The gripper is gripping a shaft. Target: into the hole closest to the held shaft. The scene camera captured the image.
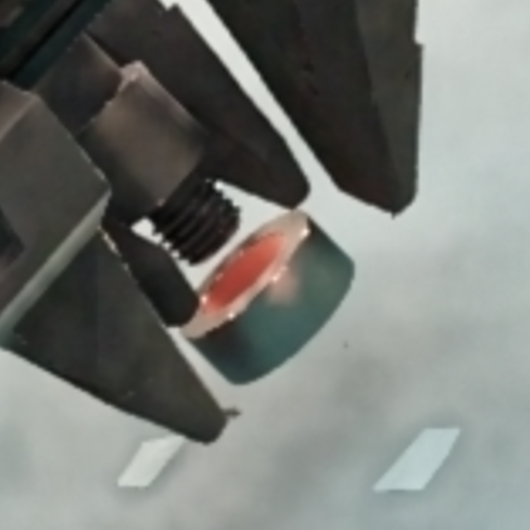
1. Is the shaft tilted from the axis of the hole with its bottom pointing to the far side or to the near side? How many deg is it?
Near side, 2°
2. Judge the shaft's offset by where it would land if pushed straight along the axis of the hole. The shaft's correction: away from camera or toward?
Toward the camera.
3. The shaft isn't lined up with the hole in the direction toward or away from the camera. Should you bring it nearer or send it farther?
Nearer
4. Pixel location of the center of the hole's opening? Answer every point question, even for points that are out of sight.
(242, 272)
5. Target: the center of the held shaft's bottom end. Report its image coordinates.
(219, 241)
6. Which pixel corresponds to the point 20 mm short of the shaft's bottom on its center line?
(122, 143)
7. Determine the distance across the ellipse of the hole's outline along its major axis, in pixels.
108 px
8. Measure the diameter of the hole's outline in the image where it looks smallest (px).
31 px
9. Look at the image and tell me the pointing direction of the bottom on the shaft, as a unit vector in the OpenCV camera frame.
[0.68, 0.69, 0.25]
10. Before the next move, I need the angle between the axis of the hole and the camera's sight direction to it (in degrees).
73°
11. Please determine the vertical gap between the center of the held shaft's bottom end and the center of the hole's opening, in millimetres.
4.3 mm
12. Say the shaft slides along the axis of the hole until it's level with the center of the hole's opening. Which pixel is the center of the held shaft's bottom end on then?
(239, 262)
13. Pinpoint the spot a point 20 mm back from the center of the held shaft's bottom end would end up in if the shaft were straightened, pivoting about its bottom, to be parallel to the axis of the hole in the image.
(123, 144)
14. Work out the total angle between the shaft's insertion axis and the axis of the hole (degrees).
2°
